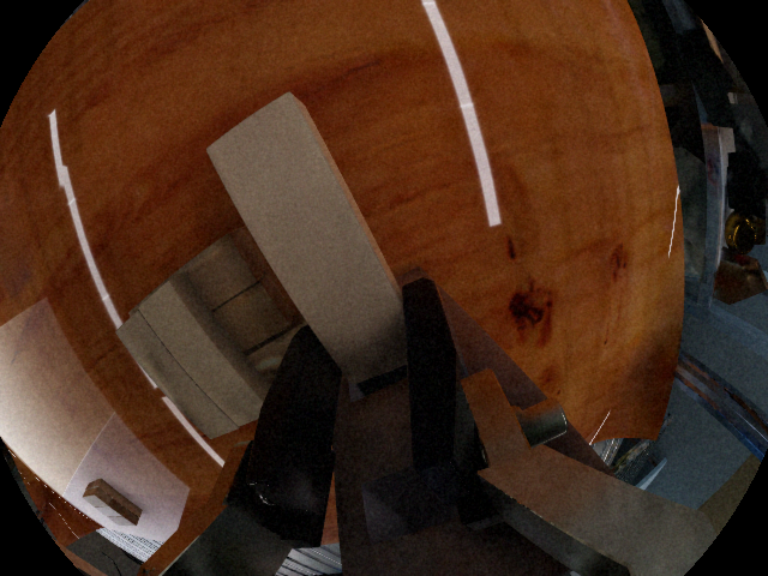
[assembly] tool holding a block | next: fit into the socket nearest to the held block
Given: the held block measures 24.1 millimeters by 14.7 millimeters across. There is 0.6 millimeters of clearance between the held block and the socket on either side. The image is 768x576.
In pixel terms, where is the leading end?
(387, 357)
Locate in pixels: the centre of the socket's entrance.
(383, 370)
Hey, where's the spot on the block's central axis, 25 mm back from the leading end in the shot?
(347, 290)
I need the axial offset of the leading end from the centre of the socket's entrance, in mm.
5.7
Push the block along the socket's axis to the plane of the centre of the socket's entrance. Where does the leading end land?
(395, 369)
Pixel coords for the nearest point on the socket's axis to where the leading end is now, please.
(375, 358)
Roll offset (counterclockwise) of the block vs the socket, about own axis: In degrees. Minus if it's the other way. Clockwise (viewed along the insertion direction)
-8
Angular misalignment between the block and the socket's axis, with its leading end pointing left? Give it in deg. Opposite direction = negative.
-1
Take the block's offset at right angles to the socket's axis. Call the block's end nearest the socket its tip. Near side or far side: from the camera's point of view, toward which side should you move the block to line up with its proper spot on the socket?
Far side
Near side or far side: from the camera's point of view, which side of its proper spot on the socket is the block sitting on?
Near side
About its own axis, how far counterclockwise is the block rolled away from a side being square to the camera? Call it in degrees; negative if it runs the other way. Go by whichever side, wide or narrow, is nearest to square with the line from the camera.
-16
